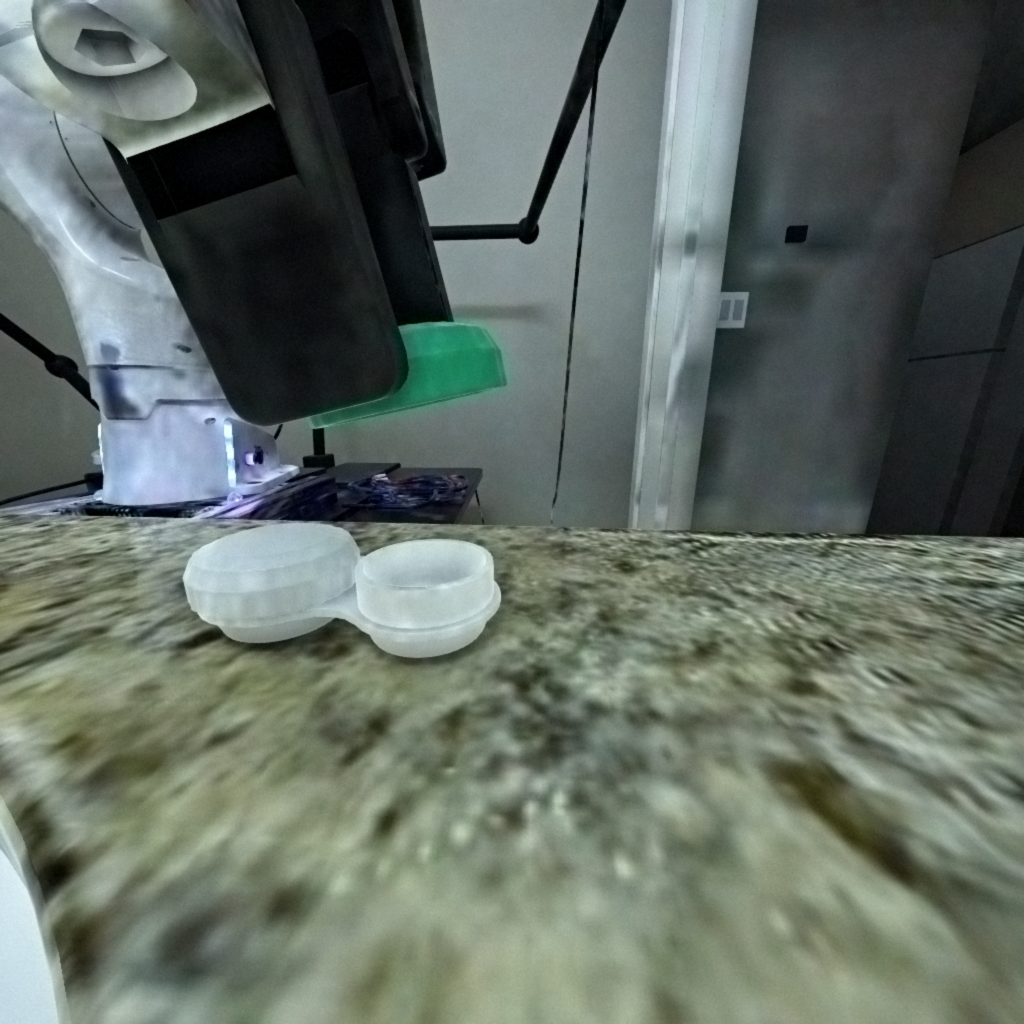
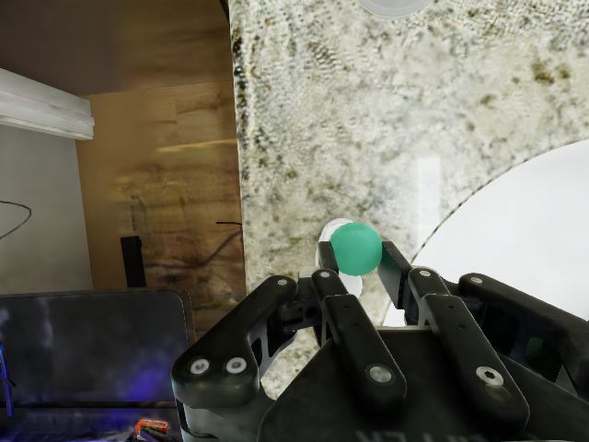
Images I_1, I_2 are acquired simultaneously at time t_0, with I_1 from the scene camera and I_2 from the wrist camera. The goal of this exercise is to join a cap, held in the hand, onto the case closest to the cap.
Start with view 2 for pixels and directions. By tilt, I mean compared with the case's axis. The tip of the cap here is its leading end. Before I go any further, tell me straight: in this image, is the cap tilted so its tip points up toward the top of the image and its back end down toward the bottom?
Yes

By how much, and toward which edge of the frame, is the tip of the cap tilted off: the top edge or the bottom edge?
12° toward the top edge

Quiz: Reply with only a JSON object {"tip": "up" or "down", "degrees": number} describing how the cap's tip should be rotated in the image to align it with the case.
{"tip": "down", "degrees": 12}

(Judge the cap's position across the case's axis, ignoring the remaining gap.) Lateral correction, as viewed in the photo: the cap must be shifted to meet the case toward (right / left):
Left

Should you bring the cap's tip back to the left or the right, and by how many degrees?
The right, 3°

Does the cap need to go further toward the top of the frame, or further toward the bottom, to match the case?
Further toward the bottom

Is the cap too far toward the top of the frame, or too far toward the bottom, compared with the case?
Too far toward the top

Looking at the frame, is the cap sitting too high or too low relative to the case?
Too high
